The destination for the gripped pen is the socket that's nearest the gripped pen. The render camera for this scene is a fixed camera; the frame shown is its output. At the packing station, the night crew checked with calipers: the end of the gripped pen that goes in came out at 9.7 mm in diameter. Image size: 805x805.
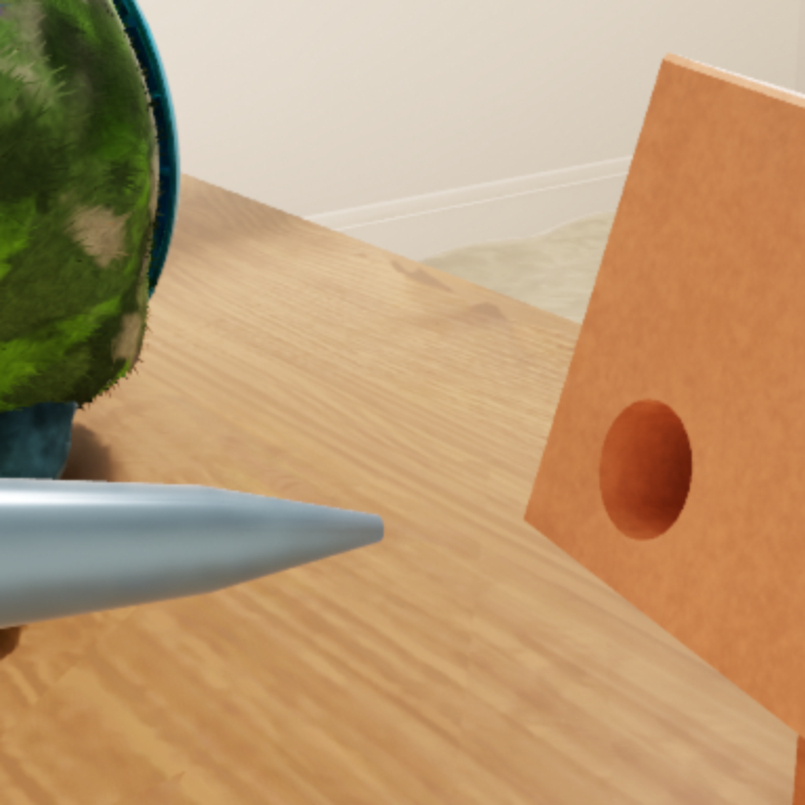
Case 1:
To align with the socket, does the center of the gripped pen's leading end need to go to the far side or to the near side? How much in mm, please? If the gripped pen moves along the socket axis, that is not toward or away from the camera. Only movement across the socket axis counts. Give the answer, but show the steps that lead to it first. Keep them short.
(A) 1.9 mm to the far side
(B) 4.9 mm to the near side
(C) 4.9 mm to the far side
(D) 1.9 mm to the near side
Leading end at (377, 528), socket at (644, 469)
Gap along the axis ≈ 29.0 mm
Pushed straight in, it lands at (678, 538)
Its miss has a component of 38.1 px to the near side
Scale that way ≈ 7.83 px/mm
Offset = 38.1 / 7.83 = 4.9 mm
So: C
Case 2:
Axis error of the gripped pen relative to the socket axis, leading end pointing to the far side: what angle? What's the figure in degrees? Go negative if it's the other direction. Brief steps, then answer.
If it were straight, the gripped pen would be seen about 59° from end-on
It's seen about 61° from end-on
Its back end leans 61 - 59 = 2° to the far side, so its leading end points to the near side
So: -2
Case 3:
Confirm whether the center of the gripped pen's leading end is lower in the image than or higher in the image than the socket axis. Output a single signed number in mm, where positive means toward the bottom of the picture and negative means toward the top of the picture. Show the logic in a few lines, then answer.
Leading end at (377, 528), socket at (644, 469)
Gap along the axis ≈ 29.0 mm
Pushed straight in, it lands at (678, 538)
Its miss has a component of 67.3 px toward the bottom of the picture
Scale that way ≈ 11.84 px/mm
Offset = 67.3 / 11.84 = 5.7 mm
So: 5.7
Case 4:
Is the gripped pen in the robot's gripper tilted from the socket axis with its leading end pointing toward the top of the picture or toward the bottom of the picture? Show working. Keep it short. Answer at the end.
Leading end at (377, 528)
20 mm back along its center line: (96, 547)
If it were straight, that would be at (102, 518)
The difference has a component of 28.9 px toward the bottom of the picture
At about 15.89 px/mm, that's 28.9 / 15.89 = 1.8 mm
Its back end leans asin(1.8 / 20) = 5° that way, so its leading end points toward the top of the picture
So: up
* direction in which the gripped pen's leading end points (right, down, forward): [0.78, -0.02, 0.63]
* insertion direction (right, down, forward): [0.75, 0.07, 0.65]
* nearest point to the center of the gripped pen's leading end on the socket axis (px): (347, 448)
